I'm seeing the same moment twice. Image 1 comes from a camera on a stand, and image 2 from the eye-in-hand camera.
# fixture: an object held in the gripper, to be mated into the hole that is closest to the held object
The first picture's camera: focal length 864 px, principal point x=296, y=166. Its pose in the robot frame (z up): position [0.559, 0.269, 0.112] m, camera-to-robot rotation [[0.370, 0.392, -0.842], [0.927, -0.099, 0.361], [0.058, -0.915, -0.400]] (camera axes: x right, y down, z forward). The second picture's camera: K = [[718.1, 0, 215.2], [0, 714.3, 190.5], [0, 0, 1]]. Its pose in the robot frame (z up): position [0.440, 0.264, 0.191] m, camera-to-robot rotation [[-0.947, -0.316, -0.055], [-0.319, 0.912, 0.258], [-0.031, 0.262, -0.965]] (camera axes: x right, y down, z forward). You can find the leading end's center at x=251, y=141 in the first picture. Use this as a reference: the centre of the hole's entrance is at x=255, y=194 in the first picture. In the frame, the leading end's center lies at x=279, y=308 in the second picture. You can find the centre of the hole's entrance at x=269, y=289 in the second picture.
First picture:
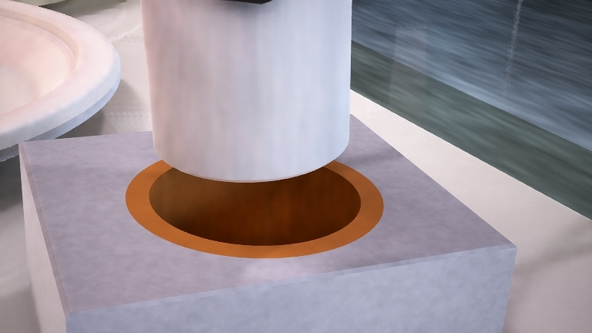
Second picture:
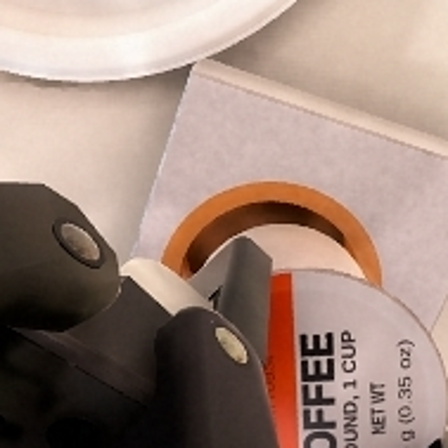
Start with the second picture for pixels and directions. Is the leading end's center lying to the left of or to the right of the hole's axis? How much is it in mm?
2 mm right
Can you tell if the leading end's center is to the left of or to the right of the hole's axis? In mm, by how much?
2 mm right
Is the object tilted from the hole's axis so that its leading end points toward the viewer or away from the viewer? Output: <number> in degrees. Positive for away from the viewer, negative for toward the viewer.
4.2
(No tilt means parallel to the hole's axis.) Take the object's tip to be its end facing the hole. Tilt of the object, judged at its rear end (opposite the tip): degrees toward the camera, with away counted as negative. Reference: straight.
4.2°
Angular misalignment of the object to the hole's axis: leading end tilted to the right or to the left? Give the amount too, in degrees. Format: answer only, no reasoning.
1.4° left
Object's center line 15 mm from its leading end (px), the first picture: x=249, y=69
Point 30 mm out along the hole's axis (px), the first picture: x=262, y=49
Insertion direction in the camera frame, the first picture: [-0.06, 0.91, 0.40]
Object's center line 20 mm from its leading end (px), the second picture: x=287, y=345
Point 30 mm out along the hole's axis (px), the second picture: x=276, y=351
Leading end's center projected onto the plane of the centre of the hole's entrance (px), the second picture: x=277, y=288
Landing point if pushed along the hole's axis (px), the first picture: x=249, y=191
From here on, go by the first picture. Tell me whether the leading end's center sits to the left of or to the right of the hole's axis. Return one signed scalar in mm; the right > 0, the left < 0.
-1
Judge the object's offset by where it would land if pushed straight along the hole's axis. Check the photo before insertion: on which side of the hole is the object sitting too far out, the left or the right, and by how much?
The left, 1 mm
